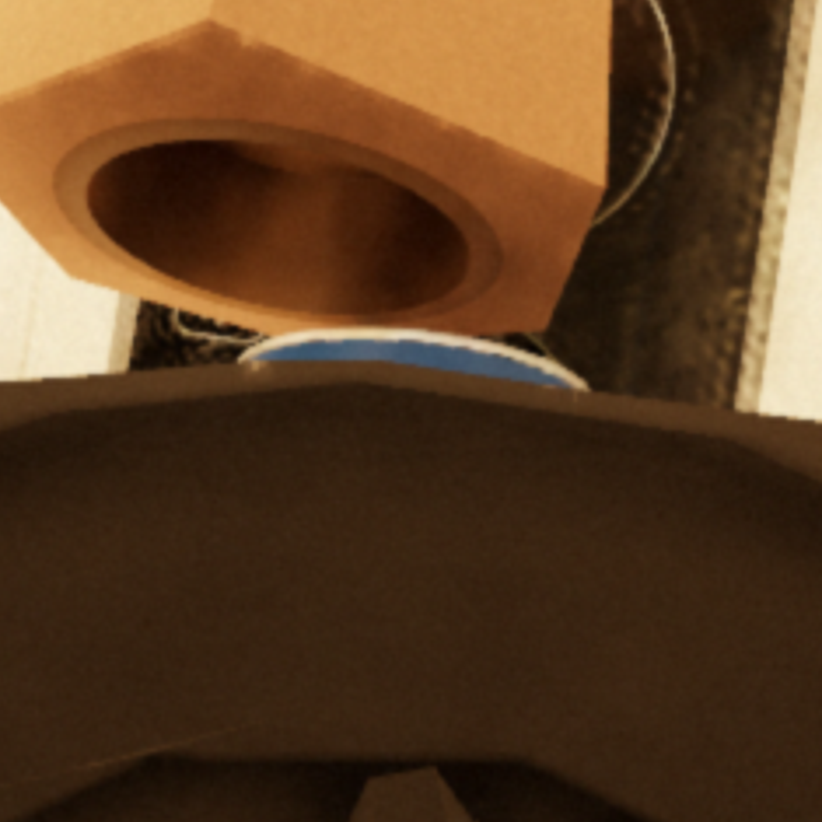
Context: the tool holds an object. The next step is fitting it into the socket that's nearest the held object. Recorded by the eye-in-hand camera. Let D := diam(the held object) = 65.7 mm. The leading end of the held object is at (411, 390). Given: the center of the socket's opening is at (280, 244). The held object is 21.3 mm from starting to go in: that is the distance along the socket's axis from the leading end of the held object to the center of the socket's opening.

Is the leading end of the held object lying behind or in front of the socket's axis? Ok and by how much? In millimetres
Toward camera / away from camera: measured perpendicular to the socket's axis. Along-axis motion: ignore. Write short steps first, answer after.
Leading end at (411, 390), socket at (280, 244)
Gap along the axis ≈ 21.3 mm
Pushed straight in, it lands at (424, 286)
Its miss has a component of 19.1 px away from the viewer
Scale that way ≈ 2.07 px/mm
Offset = 19.1 / 2.07 = 9.2 mm
Answer: behind, 9.2 mm
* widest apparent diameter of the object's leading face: 358 px
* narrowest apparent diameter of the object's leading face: 106 px
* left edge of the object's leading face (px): (236, 367)
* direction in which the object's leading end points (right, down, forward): [0.11, -0.90, 0.42]
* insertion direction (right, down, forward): [0.14, -0.91, 0.40]
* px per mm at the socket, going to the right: 5.4
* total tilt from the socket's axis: 2°
